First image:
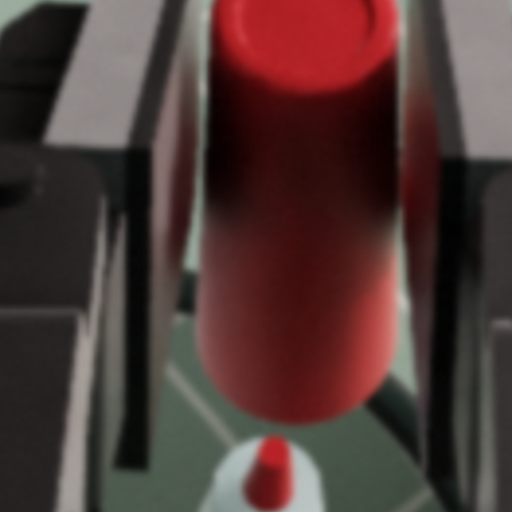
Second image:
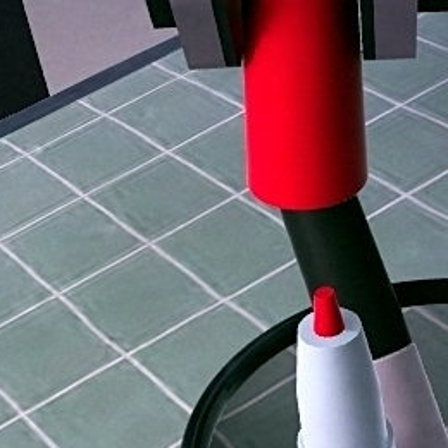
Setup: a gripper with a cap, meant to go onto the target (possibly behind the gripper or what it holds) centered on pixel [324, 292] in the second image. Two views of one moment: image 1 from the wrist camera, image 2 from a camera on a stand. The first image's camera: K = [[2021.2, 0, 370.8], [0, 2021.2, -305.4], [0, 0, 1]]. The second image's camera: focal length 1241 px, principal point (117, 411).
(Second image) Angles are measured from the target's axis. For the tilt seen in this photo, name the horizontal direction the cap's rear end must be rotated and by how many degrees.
Left, 5°
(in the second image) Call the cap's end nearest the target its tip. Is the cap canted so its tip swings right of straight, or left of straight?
Left
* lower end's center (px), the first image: (296, 330)
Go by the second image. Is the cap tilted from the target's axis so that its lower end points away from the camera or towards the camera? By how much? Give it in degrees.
towards, 1°
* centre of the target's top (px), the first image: (275, 451)
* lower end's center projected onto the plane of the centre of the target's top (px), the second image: (323, 292)
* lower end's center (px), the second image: (307, 178)
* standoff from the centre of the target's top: 21.1 mm
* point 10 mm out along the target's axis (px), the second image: (316, 240)
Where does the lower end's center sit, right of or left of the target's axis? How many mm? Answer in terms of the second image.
left, 0.1 mm
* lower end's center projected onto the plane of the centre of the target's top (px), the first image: (275, 451)
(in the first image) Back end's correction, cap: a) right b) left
a
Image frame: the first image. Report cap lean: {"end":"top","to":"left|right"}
{"end":"top","to":"left"}
